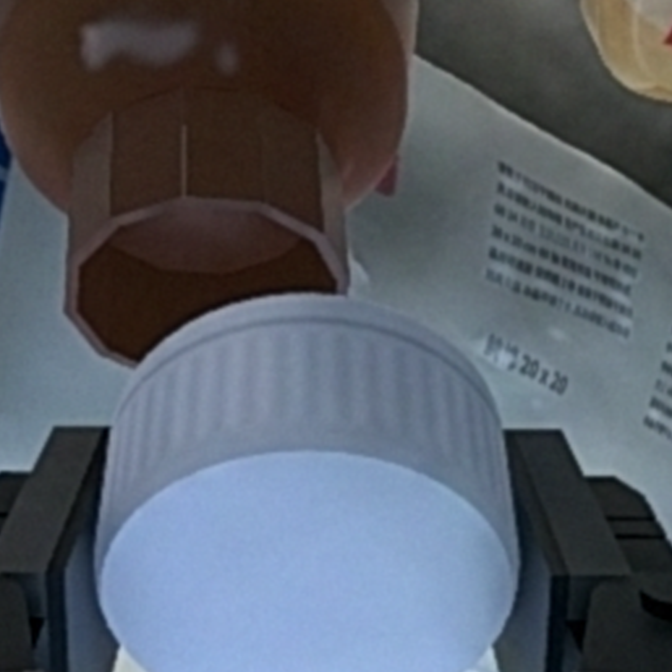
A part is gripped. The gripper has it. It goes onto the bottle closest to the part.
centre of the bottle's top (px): (206, 297)
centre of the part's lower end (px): (307, 438)
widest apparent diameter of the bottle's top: 285 px
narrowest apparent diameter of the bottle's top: 185 px
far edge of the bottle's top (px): (213, 384)
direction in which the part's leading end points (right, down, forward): [-0.01, -0.66, 0.75]
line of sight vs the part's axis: 43 deg
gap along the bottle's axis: 27 mm
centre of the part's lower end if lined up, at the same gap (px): (209, 492)
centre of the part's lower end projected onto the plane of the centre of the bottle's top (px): (294, 240)

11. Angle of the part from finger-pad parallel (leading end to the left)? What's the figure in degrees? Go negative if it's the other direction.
0

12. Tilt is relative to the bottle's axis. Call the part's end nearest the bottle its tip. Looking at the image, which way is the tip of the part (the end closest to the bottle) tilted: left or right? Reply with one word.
right

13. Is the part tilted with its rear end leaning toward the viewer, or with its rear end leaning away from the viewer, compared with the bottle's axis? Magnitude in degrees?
toward, 11 deg

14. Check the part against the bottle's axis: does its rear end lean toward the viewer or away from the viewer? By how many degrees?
toward, 11 deg

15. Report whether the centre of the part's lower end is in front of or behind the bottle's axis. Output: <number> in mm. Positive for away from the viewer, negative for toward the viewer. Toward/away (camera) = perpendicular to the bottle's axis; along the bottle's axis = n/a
-9

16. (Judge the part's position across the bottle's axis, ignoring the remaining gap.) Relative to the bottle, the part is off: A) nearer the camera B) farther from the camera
A
